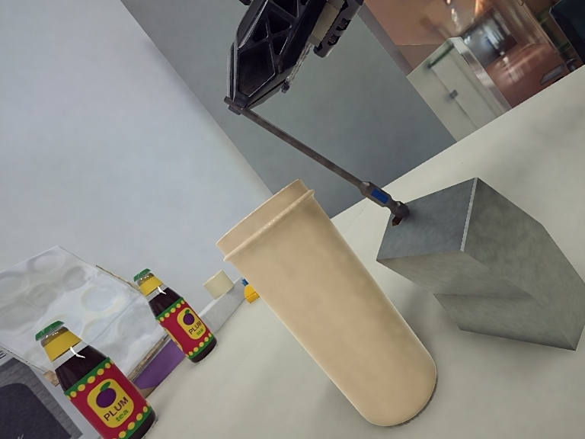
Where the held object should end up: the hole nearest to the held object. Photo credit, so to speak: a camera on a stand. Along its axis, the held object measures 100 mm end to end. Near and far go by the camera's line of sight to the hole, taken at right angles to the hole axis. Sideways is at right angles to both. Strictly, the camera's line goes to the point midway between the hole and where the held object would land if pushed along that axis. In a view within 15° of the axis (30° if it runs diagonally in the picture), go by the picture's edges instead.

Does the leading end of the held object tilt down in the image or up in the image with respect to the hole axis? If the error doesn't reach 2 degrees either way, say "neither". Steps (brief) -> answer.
Leading end at (405, 213)
50 mm back along its center line: (322, 160)
If it were straight, that would be at (322, 160)
The difference has a component of 0.5 px down in the image
At about 2.24 px/mm, that's 0.5 / 2.24 = 0.2 mm
Its rear end leans asin(0.2 / 50) = 0° that way
=> neither
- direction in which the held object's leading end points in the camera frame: [0.85, 0.48, 0.21]
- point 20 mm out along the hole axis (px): (366, 200)
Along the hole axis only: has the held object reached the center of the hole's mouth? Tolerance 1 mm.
yes
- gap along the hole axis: 0.5 mm
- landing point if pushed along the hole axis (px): (405, 213)
